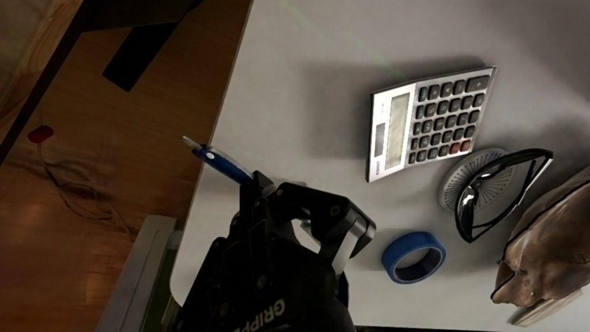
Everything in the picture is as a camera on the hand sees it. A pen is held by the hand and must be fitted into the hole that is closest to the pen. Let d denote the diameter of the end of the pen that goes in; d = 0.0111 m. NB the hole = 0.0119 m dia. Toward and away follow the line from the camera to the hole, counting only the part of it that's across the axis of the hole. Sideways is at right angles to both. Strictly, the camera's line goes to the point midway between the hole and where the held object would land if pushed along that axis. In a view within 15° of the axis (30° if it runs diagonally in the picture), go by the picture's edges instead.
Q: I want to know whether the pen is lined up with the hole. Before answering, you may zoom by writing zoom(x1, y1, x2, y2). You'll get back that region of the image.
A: zoom(260, 160, 360, 260)
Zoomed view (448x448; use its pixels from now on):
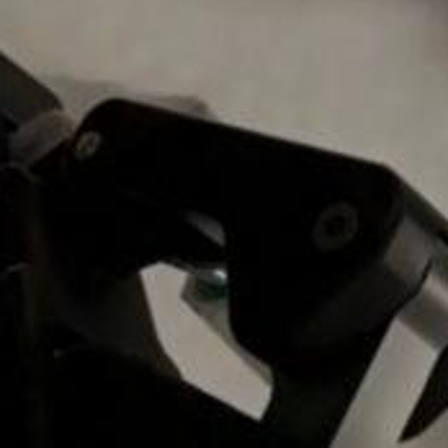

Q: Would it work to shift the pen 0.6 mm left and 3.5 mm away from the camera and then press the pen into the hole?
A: Not yet. Tilt the pen's back end 10° right and 2° away from the camera, pivoting on its leading end. Then make that move, and slide it straight in.
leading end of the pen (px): (227, 280)
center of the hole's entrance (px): (219, 275)
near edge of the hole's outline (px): (232, 289)
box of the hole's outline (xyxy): [195, 252, 242, 299]
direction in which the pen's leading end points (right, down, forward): [0.64, 0.52, 0.57]
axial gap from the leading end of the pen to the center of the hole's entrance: 0.5 mm
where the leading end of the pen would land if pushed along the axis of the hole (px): (228, 281)
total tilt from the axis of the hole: 10°
